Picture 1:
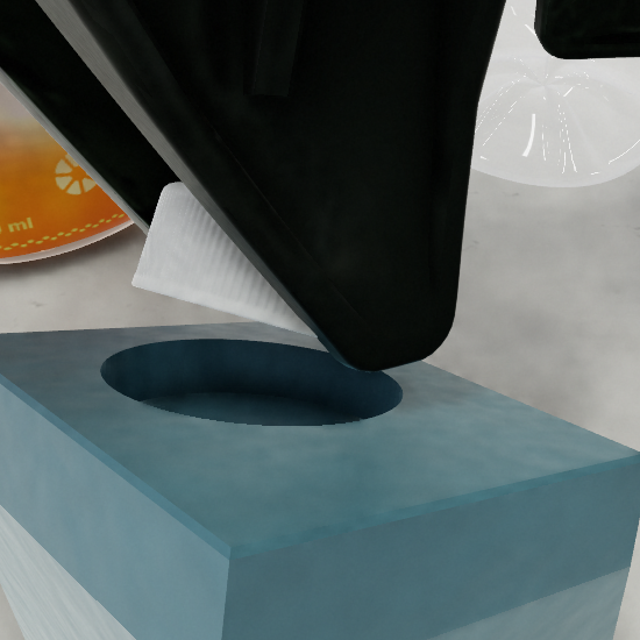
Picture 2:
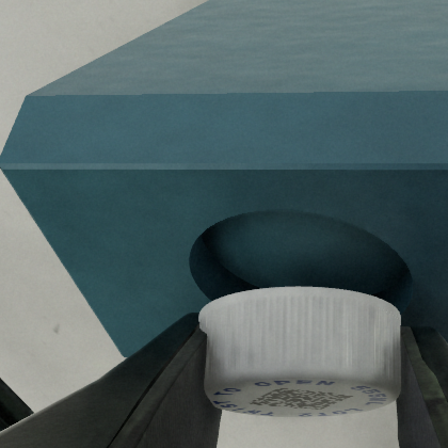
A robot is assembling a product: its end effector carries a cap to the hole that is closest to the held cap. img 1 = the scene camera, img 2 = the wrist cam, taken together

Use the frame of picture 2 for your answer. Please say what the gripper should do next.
Swing the cap's rear end 9 degrees left and 14 degrees to the near side, pivoting on its leading end. Then push it straight in.
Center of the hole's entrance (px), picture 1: [257, 377]
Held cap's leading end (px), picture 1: [262, 321]
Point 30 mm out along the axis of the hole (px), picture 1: [283, 122]
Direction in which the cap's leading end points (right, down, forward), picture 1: [-0.27, 0.96, -0.04]
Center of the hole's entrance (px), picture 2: [300, 280]
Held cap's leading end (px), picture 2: [300, 317]
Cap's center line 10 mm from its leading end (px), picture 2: [299, 383]
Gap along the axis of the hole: 6.6 mm
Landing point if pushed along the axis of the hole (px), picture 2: [306, 281]
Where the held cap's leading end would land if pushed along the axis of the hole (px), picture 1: [256, 375]
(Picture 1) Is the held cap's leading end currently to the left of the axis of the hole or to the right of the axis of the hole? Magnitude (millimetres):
Left, 0.1 mm
